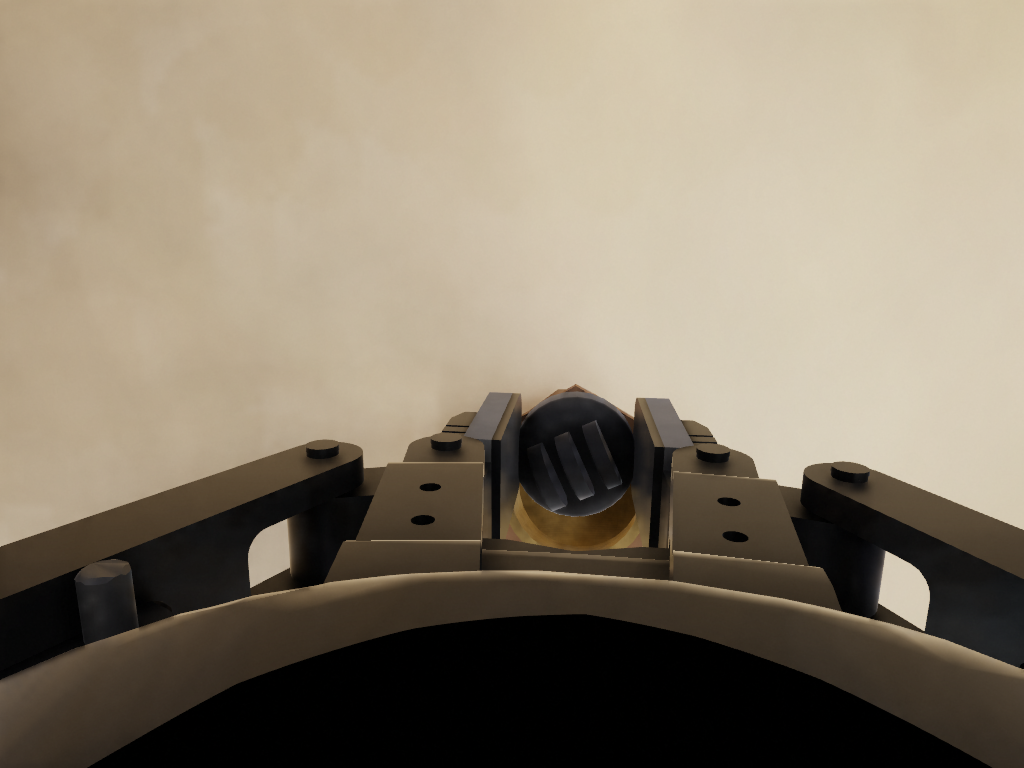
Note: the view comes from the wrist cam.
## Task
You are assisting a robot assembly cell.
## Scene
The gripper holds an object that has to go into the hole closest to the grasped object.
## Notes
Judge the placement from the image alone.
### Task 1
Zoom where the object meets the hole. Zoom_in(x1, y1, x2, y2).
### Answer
zoom_in(330, 260, 730, 660)
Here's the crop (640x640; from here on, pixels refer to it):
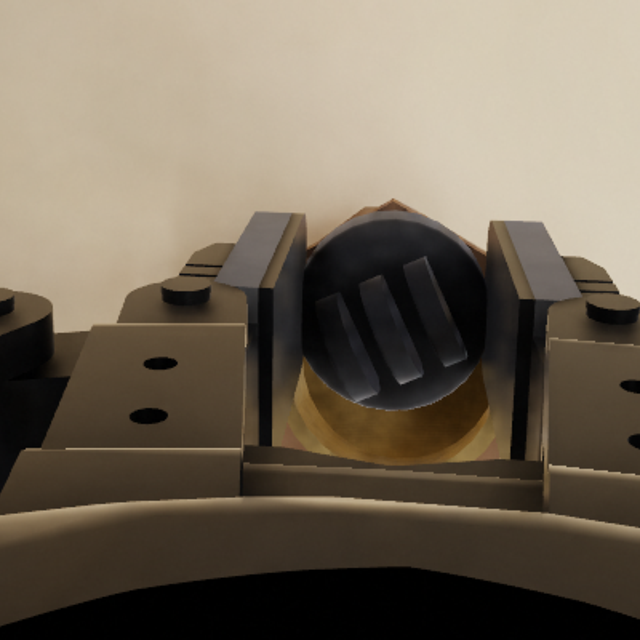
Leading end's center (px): (392, 301)
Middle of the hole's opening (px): (391, 367)
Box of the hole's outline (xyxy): [289, 263, 497, 473]
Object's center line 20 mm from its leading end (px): (391, 342)
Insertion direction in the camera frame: [0.18, 0.05, 0.98]
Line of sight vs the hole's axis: 8°
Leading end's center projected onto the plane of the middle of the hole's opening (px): (394, 300)
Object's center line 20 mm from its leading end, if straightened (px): (377, 308)

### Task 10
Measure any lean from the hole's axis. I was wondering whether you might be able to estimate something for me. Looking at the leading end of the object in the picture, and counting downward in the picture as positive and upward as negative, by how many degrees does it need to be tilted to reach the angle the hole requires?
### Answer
+12°

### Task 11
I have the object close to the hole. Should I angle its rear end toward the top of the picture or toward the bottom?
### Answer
Top

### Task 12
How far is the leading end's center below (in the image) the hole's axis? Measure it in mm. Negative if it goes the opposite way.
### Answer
-9.8
